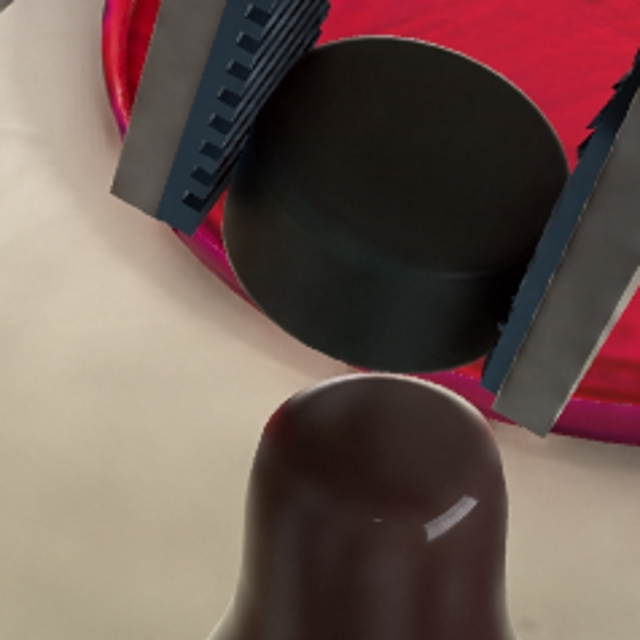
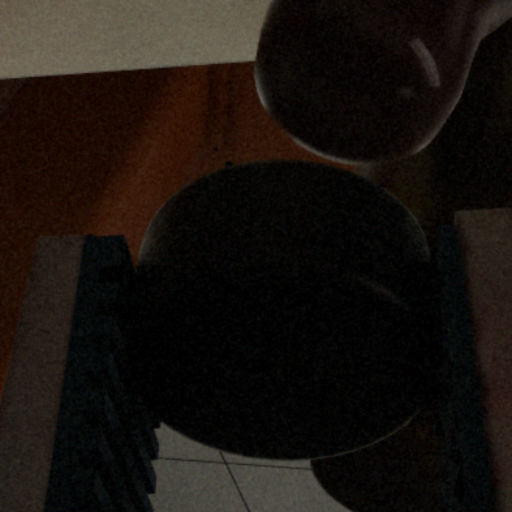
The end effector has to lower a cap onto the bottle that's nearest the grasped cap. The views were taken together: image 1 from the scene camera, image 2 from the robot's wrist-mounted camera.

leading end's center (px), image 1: (377, 253)
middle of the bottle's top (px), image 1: (380, 438)
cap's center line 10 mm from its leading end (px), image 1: (403, 185)
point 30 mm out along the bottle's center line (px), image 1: (393, 214)
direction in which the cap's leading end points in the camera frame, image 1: [-0.28, 0.65, 0.71]
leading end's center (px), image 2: (285, 266)
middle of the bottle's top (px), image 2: (345, 99)
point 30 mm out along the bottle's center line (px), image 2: (278, 268)
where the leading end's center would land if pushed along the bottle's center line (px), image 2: (343, 116)
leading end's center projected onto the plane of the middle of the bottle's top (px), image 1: (365, 454)

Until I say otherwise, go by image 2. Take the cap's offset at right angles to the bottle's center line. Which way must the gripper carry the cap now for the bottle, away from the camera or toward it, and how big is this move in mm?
Toward the camera, 2.7 mm.

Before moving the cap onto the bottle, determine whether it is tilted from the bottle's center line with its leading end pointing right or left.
left

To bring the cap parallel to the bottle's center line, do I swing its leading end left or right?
right

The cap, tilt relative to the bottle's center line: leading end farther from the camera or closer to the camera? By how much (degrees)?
4° farther
